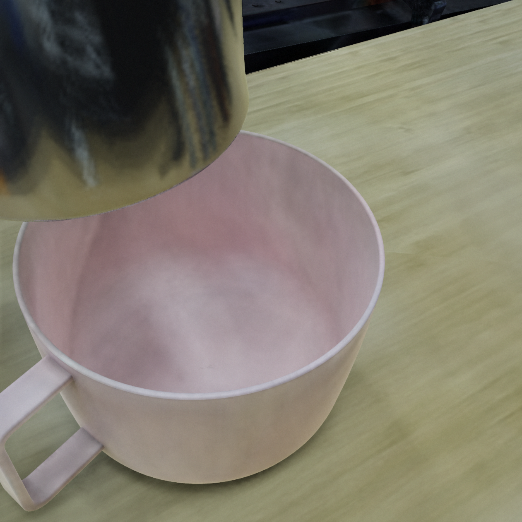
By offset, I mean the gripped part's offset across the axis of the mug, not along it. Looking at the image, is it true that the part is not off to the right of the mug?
Yes

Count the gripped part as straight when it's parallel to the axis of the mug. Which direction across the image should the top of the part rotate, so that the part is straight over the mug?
Right

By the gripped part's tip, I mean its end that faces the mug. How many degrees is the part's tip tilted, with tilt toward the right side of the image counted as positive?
7.1°

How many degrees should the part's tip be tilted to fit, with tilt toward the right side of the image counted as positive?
-7.1°

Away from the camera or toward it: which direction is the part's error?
Toward the camera.

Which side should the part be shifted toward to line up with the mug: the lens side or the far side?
the far side

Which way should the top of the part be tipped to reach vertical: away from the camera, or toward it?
toward
